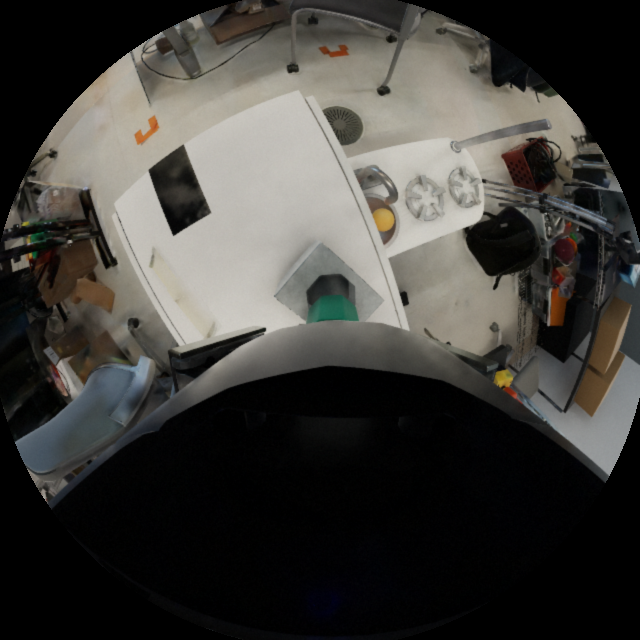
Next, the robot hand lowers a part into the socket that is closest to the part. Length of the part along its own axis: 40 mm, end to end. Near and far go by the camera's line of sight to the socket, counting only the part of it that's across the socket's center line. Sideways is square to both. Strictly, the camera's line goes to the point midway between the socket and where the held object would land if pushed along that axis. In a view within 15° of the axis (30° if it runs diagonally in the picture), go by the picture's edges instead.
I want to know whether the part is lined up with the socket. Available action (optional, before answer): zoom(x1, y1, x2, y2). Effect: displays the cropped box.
zoom(260, 240, 390, 370)
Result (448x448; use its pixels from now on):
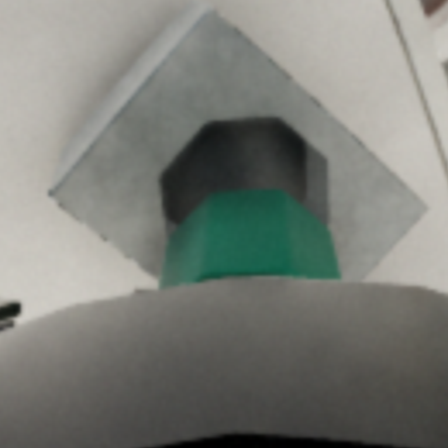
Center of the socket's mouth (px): [246, 202]
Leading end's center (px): [250, 263]
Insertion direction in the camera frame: [-0.11, -0.38, 0.92]
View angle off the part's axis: 27.4°
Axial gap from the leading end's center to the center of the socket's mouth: 5.3 mm
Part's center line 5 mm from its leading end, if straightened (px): [254, 271]
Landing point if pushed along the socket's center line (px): [247, 255]

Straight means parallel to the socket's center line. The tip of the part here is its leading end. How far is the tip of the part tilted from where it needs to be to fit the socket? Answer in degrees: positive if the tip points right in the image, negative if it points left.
+10.3°

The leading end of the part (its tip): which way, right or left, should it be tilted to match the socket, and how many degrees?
Left, 10.3°

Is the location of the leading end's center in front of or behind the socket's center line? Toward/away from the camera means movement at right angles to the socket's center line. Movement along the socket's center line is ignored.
Behind

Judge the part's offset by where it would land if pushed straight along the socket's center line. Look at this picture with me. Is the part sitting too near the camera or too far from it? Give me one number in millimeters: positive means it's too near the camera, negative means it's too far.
-12.6 mm
